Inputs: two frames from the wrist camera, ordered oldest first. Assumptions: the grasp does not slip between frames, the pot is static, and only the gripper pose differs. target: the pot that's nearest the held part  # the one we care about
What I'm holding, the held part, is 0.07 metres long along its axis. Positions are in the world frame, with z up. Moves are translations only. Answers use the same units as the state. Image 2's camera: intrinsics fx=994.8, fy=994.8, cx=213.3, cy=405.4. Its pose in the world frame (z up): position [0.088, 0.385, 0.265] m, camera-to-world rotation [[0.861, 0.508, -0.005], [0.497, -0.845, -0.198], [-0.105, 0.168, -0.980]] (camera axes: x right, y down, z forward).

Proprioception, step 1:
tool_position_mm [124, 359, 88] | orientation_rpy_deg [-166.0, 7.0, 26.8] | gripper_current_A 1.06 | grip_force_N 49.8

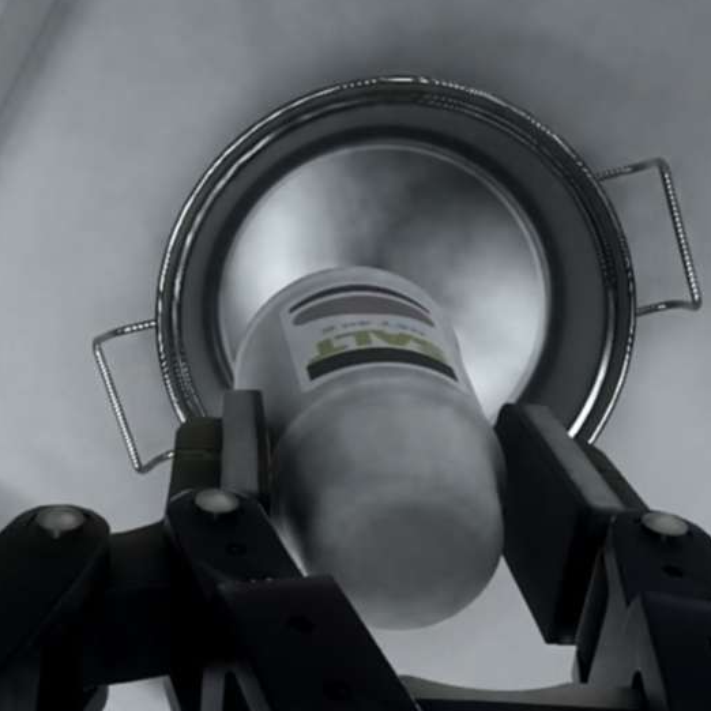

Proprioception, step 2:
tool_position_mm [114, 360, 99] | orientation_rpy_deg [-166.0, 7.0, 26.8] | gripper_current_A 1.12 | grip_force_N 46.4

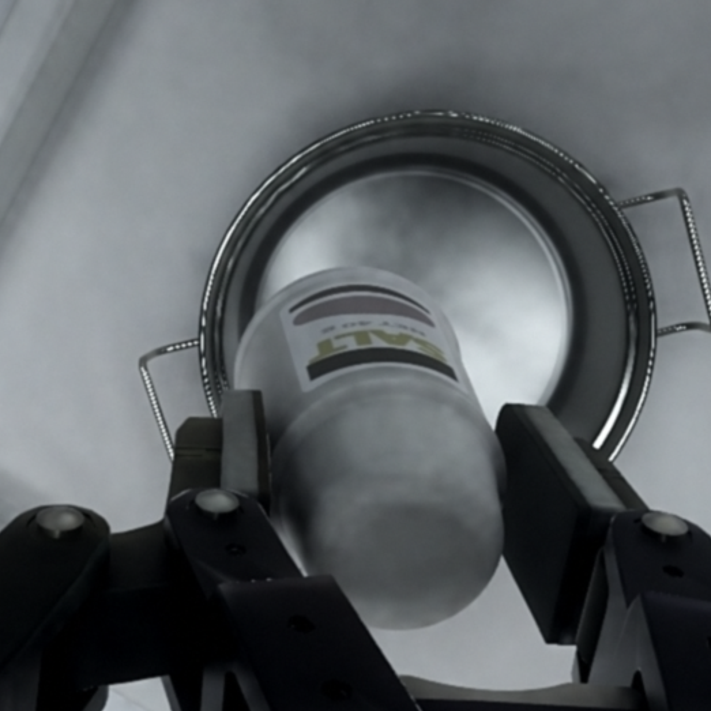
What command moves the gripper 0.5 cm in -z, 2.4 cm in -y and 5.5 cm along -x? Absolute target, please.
[59, 336, 94]
